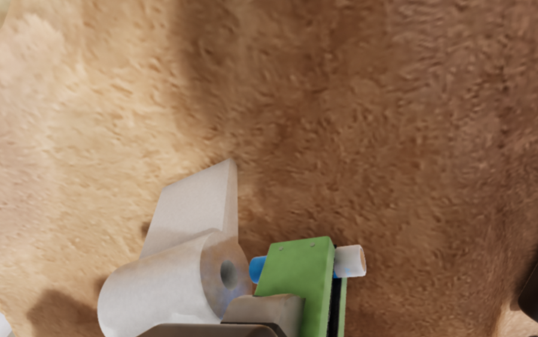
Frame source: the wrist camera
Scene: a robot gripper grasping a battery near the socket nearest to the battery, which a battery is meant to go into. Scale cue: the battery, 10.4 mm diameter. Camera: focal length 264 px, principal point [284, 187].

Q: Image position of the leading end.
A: [253, 270]
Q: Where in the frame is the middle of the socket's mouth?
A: [229, 274]
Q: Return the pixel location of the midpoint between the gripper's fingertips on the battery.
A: [310, 259]
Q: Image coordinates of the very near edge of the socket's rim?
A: [221, 277]
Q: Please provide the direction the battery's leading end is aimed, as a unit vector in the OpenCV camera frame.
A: [-0.89, 0.21, 0.40]
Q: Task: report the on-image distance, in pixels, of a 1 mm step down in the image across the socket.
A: 2.8
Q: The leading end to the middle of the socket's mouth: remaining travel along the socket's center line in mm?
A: 4 mm
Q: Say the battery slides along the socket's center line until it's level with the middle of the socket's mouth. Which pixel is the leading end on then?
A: [245, 272]
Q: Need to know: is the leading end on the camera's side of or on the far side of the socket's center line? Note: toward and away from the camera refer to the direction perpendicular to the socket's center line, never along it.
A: Far side
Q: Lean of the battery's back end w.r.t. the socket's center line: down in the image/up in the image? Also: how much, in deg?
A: Down, 9°
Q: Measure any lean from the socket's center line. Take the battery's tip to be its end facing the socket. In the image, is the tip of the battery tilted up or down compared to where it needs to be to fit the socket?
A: up
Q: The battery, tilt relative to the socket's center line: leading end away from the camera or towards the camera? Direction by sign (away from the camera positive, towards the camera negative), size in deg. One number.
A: 6
